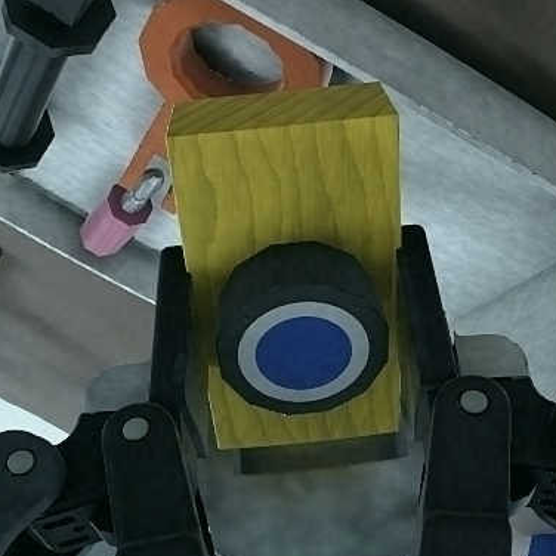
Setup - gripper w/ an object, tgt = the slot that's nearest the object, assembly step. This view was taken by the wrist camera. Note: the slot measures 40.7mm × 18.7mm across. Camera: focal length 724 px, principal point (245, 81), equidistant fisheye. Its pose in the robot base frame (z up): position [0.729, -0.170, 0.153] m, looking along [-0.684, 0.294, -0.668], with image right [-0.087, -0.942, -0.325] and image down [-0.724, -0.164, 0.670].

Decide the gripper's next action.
Swing the object's back end 25° closer to the camera, pivoting on its leading end. Move the object 2.4 mm right and 1.9 mm closer to the camera. Then push it straight in.

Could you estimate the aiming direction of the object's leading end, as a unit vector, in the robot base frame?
[-0.90, -0.16, 0.40]

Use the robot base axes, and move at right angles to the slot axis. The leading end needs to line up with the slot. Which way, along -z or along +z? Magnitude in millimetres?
0.9 mm +z

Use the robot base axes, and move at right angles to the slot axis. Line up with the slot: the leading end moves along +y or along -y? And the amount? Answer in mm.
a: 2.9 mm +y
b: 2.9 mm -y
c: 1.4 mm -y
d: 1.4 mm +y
b

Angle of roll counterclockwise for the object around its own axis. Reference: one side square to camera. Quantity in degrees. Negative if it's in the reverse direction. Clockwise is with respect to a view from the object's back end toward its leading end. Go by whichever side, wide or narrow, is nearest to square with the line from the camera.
1

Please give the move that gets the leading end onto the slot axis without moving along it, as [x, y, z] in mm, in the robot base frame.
[0.0, -2.9, 0.9]

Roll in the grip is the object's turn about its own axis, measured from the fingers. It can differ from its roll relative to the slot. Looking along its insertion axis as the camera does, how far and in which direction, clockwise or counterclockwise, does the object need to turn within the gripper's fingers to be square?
It needs to turn 2° clockwise in the fingers.

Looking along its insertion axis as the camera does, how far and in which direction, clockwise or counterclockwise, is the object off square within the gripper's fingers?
It's 2° counterclockwise off square in the fingers.

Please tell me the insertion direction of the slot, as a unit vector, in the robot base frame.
[-1.00, -0.01, 0.00]
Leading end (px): (306, 415)
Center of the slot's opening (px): (317, 431)
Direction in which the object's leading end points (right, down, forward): [0.10, 0.95, 0.31]
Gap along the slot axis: 6.6 mm
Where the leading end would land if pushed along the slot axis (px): (306, 425)
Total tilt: 25°
